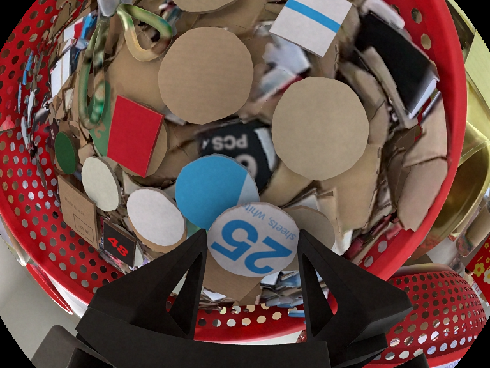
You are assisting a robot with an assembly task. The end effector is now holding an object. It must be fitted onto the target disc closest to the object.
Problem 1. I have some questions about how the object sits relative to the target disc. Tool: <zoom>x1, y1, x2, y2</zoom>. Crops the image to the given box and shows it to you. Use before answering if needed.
<zoom>120, 118, 370, 368</zoom>
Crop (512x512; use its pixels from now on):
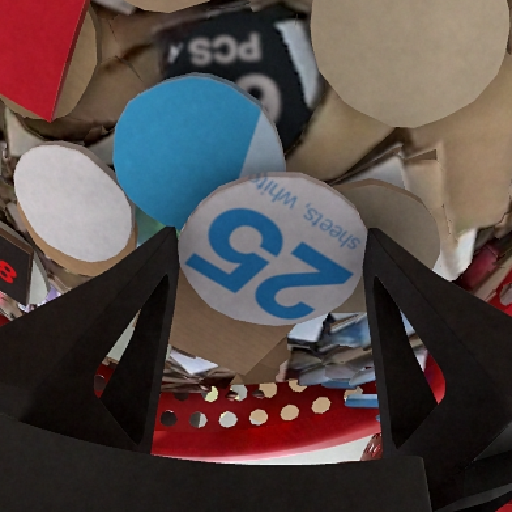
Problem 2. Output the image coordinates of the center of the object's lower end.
[273, 254]
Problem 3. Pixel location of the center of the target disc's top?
[358, 259]
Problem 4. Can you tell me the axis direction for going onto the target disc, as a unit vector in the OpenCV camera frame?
[0.12, -0.40, 0.91]
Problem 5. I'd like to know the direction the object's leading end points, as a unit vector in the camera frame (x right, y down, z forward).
[0.03, -0.32, 0.95]
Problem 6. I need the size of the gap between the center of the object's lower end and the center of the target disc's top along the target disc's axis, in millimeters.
4 mm
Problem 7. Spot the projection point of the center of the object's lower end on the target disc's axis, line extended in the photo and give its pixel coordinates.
[359, 268]
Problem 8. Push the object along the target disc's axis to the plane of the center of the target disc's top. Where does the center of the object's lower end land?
[274, 245]
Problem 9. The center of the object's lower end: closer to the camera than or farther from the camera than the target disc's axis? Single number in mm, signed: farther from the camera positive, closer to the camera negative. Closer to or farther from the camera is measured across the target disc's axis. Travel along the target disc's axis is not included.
-7
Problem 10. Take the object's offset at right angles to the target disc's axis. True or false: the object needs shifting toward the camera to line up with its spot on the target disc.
False
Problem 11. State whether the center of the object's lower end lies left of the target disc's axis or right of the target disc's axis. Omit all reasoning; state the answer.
Left
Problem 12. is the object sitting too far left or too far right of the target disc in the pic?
too far left
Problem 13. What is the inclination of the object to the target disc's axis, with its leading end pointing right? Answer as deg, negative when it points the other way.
-6
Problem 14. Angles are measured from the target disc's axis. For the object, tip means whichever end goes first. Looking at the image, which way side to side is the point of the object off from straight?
Left
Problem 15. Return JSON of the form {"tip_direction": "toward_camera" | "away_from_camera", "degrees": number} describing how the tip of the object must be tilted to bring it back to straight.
{"tip_direction": "toward_camera", "degrees": 5}
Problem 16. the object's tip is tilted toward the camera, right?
no
